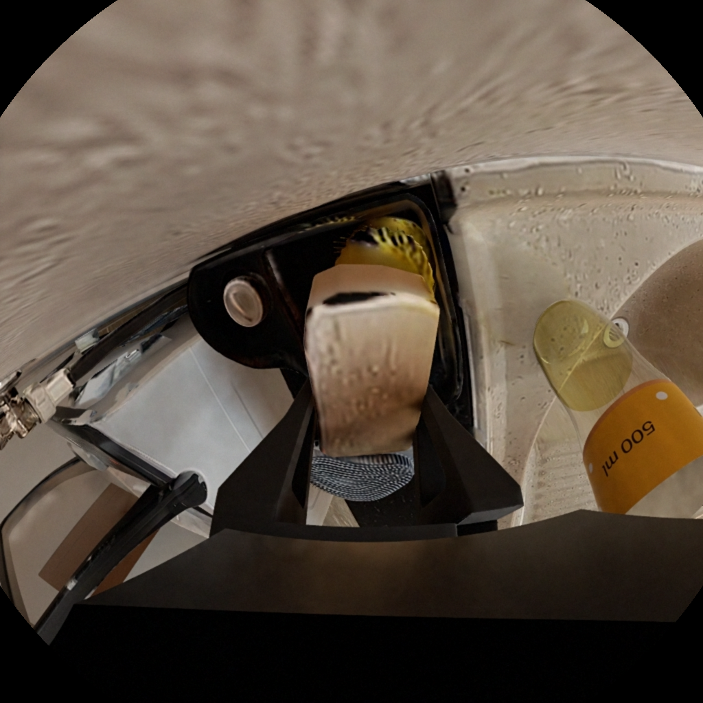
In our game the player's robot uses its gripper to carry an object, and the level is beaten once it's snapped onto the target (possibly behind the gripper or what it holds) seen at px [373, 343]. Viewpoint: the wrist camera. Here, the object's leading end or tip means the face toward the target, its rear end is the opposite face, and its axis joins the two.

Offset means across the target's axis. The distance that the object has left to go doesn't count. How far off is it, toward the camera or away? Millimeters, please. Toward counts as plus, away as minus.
+5.1 mm
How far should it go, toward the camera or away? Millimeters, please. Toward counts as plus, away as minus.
-5.1 mm
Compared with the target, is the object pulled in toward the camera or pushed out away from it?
Pulled in
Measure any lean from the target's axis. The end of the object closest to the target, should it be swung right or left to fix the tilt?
It should be swung right.
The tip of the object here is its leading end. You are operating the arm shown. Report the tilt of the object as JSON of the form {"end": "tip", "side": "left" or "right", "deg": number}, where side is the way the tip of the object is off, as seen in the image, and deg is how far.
{"end": "tip", "side": "left", "deg": 16}
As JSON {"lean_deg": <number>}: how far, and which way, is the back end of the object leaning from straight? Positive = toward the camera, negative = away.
{"lean_deg": -4}
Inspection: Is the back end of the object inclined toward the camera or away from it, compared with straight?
The back end is inclined 4° away from the camera.
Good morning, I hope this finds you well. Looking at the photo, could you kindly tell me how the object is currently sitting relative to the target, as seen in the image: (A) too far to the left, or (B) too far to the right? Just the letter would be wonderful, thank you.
A
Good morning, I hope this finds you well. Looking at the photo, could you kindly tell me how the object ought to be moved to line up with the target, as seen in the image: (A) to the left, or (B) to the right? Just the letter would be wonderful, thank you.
B
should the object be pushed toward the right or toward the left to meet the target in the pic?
toward the right
